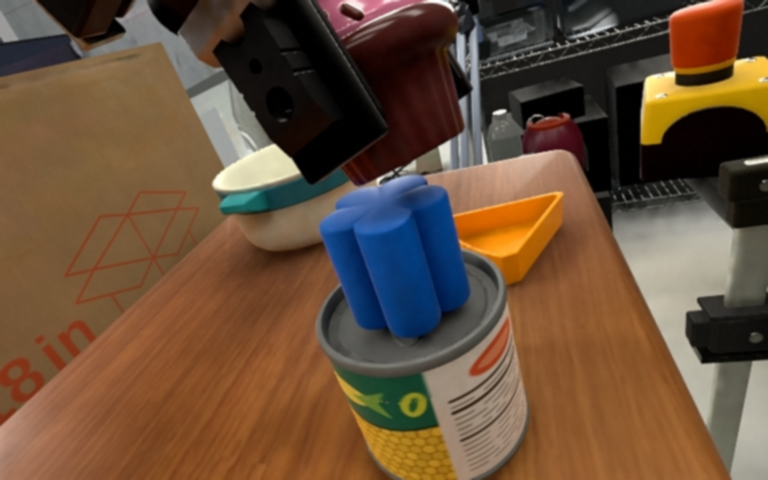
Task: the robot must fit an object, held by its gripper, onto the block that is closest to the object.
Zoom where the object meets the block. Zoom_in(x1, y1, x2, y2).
zoom_in(240, 0, 590, 350)
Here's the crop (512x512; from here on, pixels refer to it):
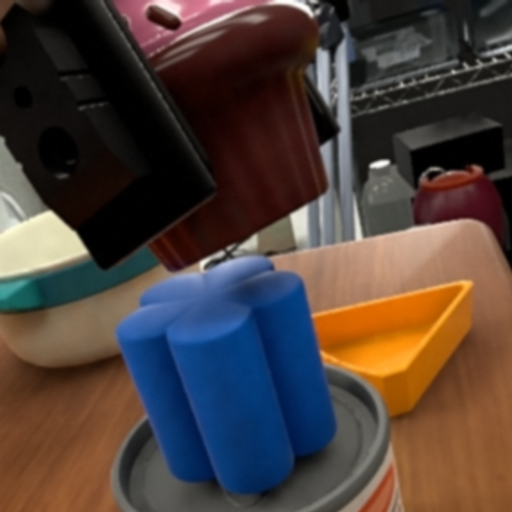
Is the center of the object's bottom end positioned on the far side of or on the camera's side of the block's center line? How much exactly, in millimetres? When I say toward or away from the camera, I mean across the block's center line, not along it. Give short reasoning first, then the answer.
Leading end at (248, 232), block at (206, 295)
Gap along the axis ≈ 11.0 mm
Pushed straight on, it lands at (263, 286)
Its miss has a component of 7.3 px towards the camera
Scale that way ≈ 1.91 px/mm
Offset = 7.3 / 1.91 = 3.8 mm
=> 3.8 mm to the camera's side
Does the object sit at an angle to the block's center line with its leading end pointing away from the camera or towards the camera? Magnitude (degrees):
16° towards
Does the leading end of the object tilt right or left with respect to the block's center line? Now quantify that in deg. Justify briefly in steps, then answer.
Leading end at (248, 232)
30 mm back along its center line: (171, 79)
If it were straight, that would be at (202, 61)
The difference has a component of 33.6 px left
At about 5.9 px/mm, that's 33.6 / 5.9 = 5.7 mm
Its top leans asin(5.7 / 30) = 11° that way, so its leading end points right
=> 11° right
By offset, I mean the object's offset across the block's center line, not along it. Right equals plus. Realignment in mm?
-11.2 mm
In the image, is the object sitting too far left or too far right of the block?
Right
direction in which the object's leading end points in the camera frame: [0.47, 0.87, 0.17]
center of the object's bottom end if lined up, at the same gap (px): (190, 244)
